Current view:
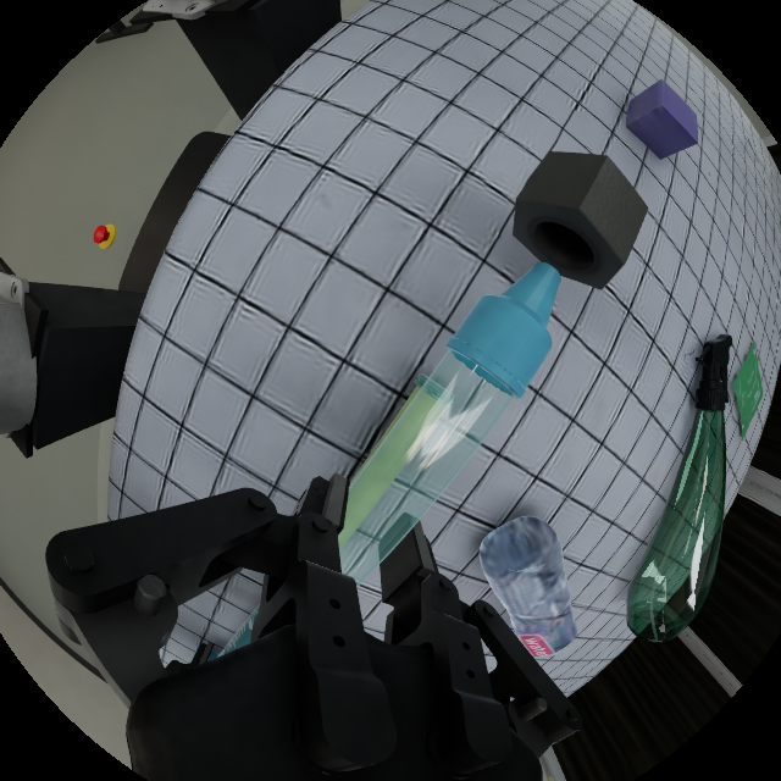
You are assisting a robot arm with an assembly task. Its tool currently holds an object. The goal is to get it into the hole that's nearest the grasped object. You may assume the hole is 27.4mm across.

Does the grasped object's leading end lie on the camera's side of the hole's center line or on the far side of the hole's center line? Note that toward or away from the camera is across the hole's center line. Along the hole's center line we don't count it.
camera's side
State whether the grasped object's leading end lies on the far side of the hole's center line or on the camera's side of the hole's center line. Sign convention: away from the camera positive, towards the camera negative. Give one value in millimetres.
-1.9
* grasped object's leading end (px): (549, 270)
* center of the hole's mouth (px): (563, 246)
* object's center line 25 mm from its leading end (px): (516, 321)
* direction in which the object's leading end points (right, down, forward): [0.57, -0.81, -0.12]
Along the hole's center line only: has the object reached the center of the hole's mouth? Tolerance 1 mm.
no
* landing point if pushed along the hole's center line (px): (564, 244)
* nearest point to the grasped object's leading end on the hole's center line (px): (548, 272)
